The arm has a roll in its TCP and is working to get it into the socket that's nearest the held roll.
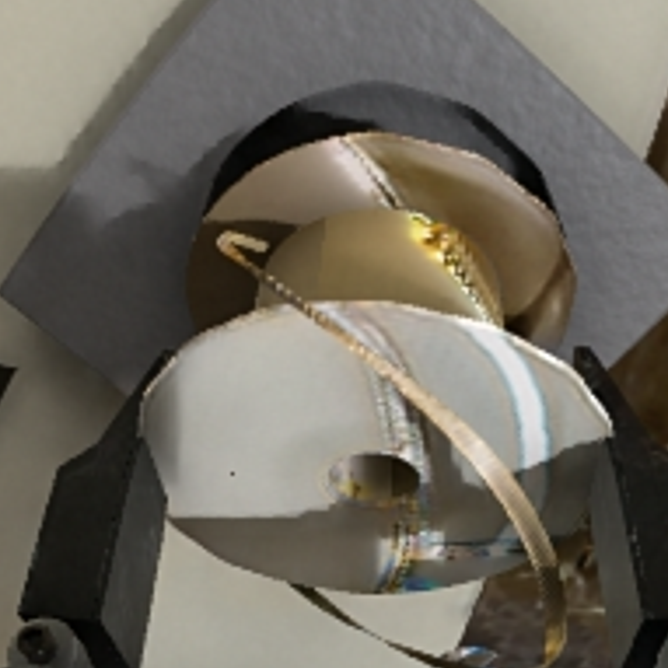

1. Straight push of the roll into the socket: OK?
Not yet. Swing the roll's back end 20° closer to the camera, pivoting on its leading end. Then guide it straight in.

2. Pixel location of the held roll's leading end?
(381, 301)

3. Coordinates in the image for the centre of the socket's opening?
(378, 272)

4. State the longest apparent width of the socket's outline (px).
377 px

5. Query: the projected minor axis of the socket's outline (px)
351 px

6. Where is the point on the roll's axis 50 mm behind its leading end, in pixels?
(376, 516)

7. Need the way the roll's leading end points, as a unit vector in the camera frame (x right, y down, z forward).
[-0.02, -0.68, 0.74]

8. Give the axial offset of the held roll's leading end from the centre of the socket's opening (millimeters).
14.7 mm

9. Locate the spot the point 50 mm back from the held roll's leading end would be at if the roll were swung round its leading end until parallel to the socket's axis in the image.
(376, 433)

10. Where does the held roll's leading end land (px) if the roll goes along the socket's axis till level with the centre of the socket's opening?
(382, 274)
